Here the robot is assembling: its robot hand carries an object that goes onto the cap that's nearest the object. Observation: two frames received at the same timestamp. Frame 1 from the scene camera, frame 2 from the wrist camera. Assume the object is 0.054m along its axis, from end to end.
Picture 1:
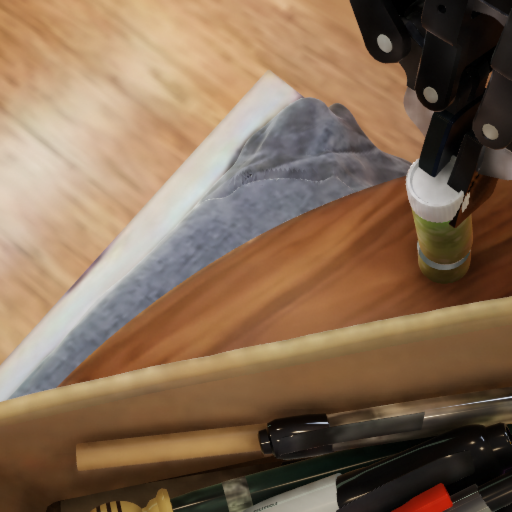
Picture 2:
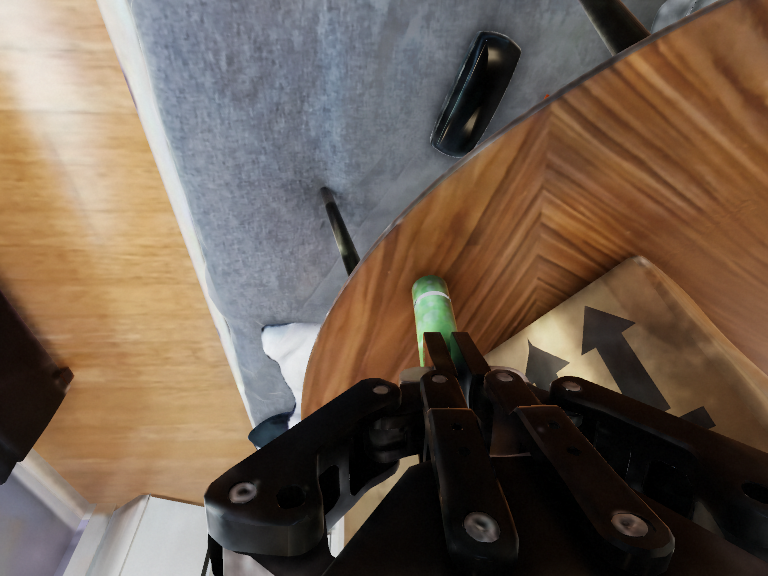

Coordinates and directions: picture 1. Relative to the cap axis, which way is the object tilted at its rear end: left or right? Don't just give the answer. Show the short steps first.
Leading end at (446, 243)
50 mm back along its center line: (440, 184)
If it were straight, that would be at (446, 176)
The difference has a component of 6.5 px left
At about 3.4 px/mm, that's 6.5 / 3.4 = 1.9 mm
Its rear end leans asin(1.9 / 50) = 2° that way, so its leading end points right
So: Left
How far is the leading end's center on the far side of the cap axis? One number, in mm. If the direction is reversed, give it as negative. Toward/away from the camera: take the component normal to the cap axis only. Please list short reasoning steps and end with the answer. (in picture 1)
Picture 1: leading end at (446, 243), cap at (444, 251)
Picture 2: leading end at (432, 301), cap at (431, 299)
Let g be the gap along the axis, d the offset away from picture 1's camera, and s the offset to the right in picture 1
s ≈ 0.7 mm
In picture 1 it looks 2.6 mm out along the axis: 0.4 g + 0.92 d = 2.6
In picture 2 it looks 1.0 mm out along the axis: 0.65 g - 0.69 d - 0.31 s = 1.0
Solving: g = 3.3 mm, d = 1.4 mm
So: 1.4
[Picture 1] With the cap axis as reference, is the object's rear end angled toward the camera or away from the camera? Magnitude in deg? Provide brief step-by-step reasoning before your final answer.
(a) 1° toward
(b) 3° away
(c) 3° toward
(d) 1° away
If it were straight, the object would be seen about 24° from end-on
It's seen about 21° from end-on
Its rear end leans 24 - 21 = 3° toward the camera, so its leading end points away from the camera
So: c
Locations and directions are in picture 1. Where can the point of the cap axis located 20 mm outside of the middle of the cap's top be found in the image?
(444, 227)
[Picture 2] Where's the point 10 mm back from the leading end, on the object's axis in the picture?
(434, 316)
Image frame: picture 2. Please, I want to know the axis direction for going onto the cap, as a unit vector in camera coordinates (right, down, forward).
[-0.03, -0.62, 0.78]
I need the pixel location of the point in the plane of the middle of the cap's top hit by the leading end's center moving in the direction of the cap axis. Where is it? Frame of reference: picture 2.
(431, 297)
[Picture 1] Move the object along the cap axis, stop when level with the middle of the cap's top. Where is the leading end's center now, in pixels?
(446, 247)
